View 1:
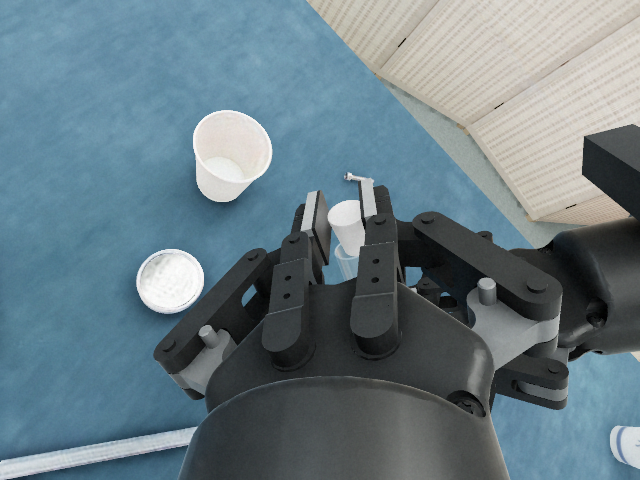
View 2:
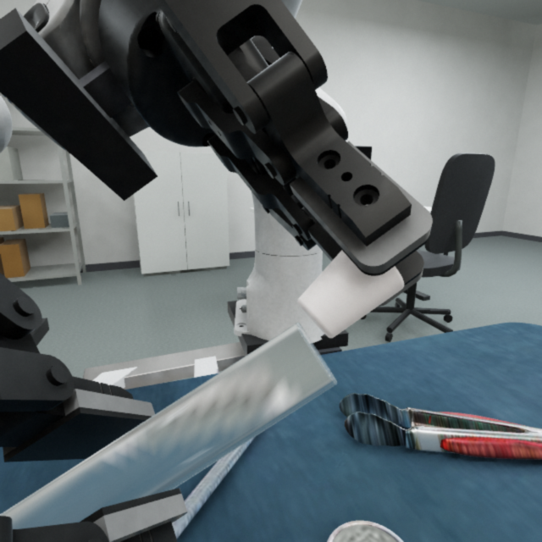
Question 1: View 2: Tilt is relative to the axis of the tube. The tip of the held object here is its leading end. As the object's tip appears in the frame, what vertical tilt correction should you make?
Tip tilted up

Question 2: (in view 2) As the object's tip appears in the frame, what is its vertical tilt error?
Tip tilted down

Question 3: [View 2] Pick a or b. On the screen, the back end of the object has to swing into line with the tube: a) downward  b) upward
a

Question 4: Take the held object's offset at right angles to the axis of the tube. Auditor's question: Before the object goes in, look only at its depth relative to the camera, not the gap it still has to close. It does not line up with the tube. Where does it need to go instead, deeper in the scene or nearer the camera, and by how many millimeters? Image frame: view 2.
Deeper in the scene, 2.7 mm

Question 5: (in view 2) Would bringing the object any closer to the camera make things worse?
Yes

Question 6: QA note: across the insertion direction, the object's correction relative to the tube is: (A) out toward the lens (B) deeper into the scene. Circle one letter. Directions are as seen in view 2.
B

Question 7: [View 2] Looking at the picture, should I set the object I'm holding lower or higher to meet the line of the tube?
lower

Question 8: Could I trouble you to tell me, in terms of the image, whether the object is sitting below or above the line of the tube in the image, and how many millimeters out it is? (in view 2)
Above, 8.5 mm
